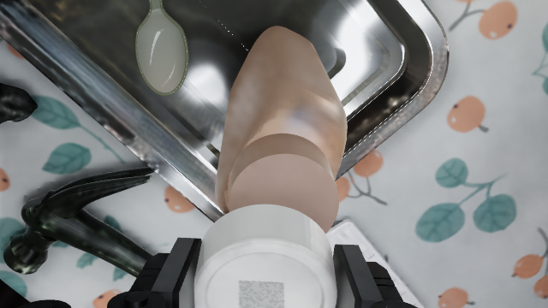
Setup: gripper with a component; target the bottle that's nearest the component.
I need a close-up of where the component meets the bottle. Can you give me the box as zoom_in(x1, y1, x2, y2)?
zoom_in(150, 18, 440, 308)
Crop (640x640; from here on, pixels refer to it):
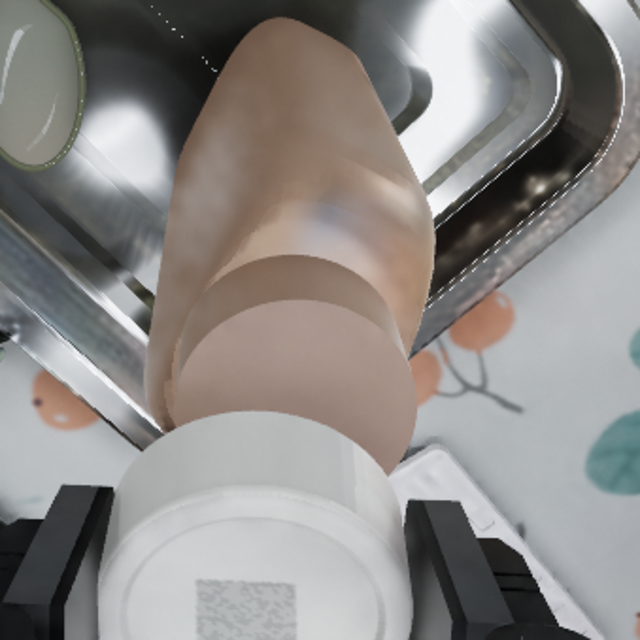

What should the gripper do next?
Tilt the component's back end 2 degrees to the right and 4 degrees nearer to the camera, pivoting on its leading end. Move the component 7.0 mm to the right and 9.8 mm nearer to the camera. Then push it straight on.

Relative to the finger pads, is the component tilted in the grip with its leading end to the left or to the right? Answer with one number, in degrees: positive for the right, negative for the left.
0
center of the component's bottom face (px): [255, 533]
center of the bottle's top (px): [296, 412]
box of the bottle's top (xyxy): [173, 300, 417, 515]
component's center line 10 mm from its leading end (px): [253, 581]
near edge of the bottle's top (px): [289, 299]
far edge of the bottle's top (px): [301, 516]
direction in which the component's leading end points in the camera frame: [0.00, -0.45, 0.89]
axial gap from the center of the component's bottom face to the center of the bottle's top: 16.3 mm
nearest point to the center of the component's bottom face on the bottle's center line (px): [302, 470]
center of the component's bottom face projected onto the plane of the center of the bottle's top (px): [253, 471]
